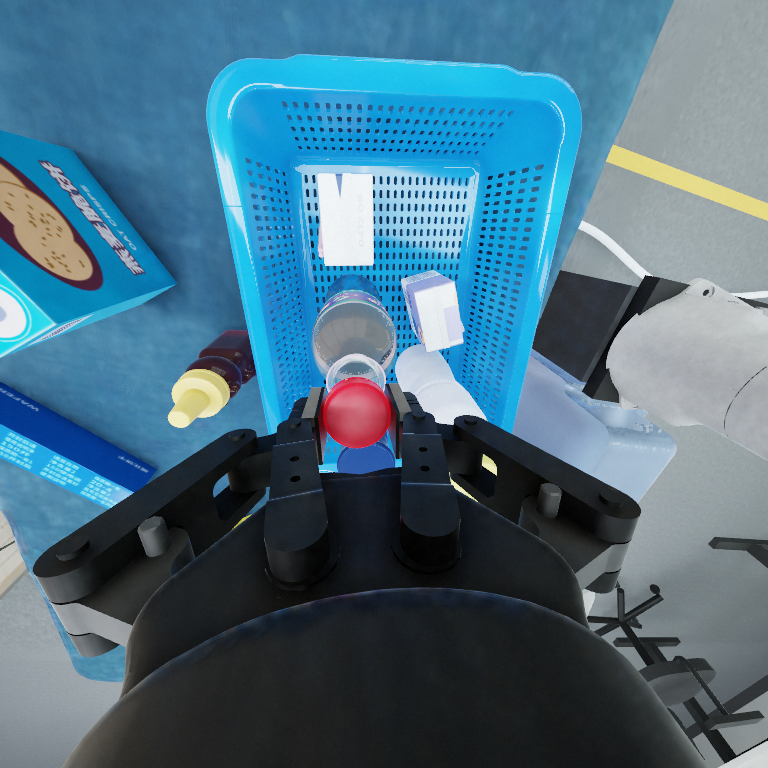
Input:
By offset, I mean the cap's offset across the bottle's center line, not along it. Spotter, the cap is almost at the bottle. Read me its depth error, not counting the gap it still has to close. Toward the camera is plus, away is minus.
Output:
-1 mm
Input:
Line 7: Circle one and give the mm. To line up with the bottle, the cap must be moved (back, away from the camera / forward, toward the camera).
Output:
Forward, toward the camera, 1 mm
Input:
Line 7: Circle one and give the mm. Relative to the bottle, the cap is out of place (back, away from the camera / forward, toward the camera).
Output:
Back, away from the camera, 1 mm
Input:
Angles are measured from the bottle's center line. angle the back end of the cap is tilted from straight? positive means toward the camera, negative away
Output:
+18°
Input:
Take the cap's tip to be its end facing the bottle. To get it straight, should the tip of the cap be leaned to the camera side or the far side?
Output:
Lean it 18° to the camera side.
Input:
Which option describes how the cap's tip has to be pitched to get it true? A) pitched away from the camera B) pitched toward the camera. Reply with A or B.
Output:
B
